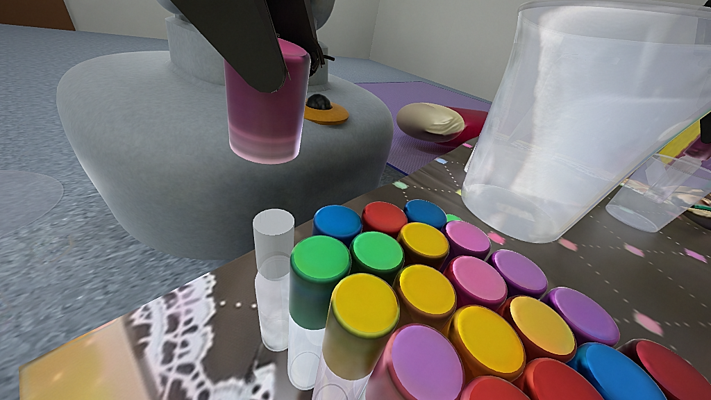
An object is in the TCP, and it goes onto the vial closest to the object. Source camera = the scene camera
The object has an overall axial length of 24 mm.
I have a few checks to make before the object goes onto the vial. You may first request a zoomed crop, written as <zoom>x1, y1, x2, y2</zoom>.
<zoom>200, 10, 440, 250</zoom>
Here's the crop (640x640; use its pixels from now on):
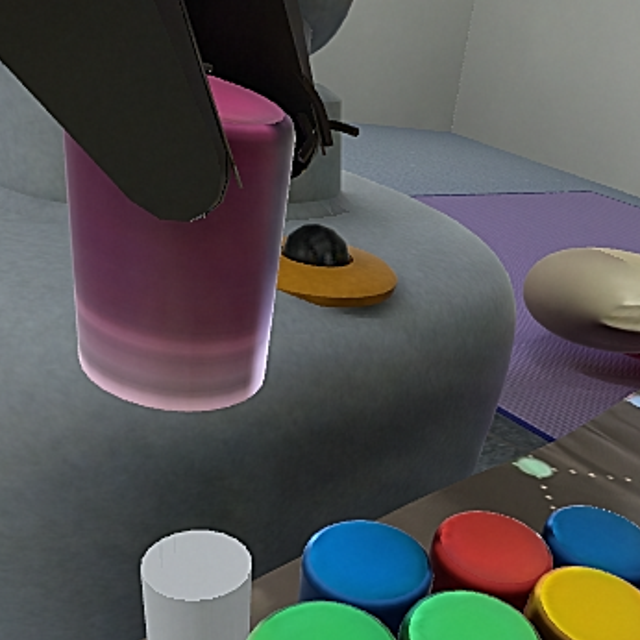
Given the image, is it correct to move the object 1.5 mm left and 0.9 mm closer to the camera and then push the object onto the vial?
No. That move goes the wrong way. Tilt the object's tail end 4° left and 6° farther from the camera, pivoting on its bottom. Shift the object 1.5 mm right and 0.9 mm closer to the camera. Then slide it straight on.
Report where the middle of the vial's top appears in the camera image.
(197, 563)
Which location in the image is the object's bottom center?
(176, 362)
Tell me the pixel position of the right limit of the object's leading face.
(264, 370)
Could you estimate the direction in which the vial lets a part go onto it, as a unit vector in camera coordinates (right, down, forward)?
[-0.17, 0.80, 0.58]
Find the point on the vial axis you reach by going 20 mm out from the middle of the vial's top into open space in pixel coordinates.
(193, 415)
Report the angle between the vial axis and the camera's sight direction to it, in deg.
48°
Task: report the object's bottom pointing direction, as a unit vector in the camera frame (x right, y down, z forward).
[-0.26, 0.73, 0.63]
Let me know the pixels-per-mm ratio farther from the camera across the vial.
5.6
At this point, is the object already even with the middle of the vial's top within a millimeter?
no
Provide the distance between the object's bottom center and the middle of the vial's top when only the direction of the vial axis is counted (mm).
25.4 mm
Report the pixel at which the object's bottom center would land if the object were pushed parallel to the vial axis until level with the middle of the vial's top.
(184, 559)
